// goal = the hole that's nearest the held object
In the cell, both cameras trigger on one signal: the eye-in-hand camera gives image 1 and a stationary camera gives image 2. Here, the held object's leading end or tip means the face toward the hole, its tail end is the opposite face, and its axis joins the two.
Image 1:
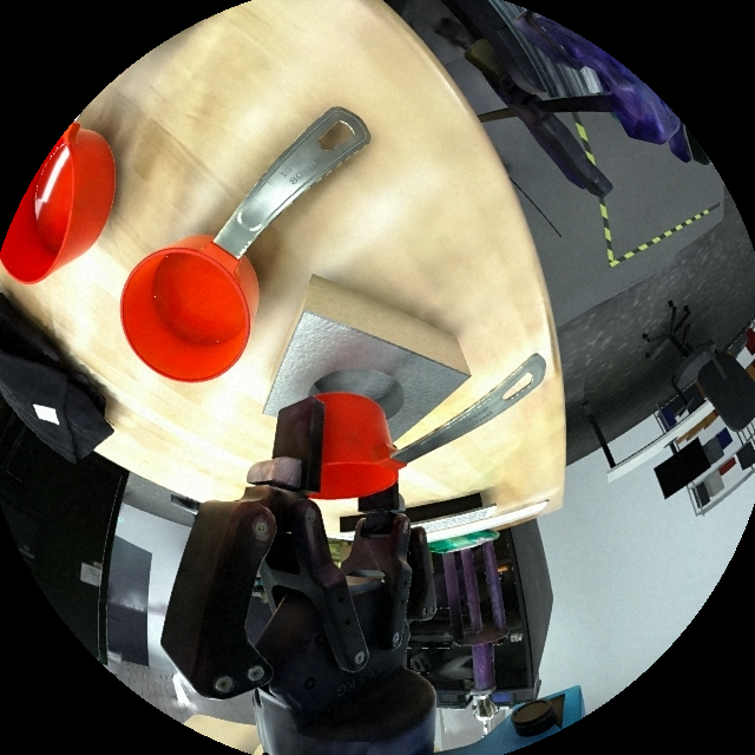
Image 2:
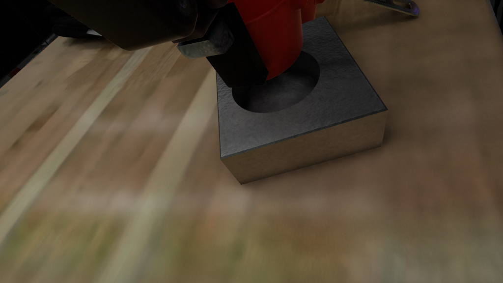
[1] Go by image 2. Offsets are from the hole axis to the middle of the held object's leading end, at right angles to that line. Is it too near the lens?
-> No

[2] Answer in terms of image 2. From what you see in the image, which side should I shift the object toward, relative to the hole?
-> The right

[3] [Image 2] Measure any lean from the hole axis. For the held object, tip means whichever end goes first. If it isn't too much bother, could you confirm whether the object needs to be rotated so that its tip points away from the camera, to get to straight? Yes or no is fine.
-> No

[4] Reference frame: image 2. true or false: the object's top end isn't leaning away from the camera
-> true
